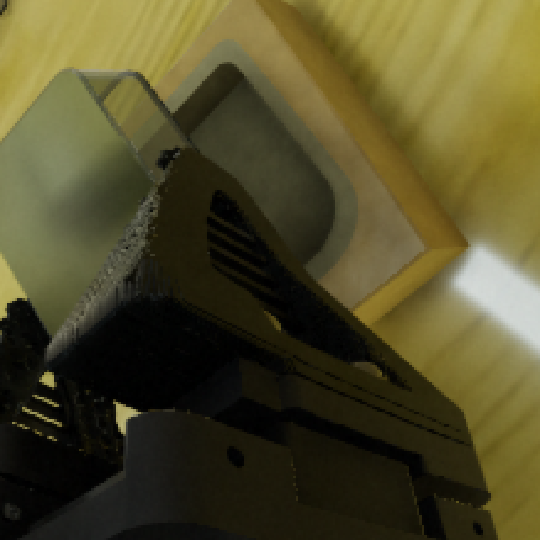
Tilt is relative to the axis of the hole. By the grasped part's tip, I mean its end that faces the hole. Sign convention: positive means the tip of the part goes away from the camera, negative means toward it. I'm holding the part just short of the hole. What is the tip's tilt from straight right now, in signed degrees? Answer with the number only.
9.1

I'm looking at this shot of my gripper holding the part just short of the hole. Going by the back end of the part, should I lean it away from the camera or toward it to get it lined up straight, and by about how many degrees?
Away from the camera, 9.1°

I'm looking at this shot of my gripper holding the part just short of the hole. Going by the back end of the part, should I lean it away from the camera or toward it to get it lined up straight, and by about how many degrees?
Away from the camera, 9.1°

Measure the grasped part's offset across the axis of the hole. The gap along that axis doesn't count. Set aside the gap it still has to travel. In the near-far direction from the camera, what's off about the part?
It's too far from the camera.

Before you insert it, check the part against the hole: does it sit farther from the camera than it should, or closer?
Farther

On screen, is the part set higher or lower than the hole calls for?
lower

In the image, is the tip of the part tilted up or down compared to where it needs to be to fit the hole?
up

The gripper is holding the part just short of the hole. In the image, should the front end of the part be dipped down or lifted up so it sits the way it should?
down

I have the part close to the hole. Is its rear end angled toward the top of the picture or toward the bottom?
Bottom
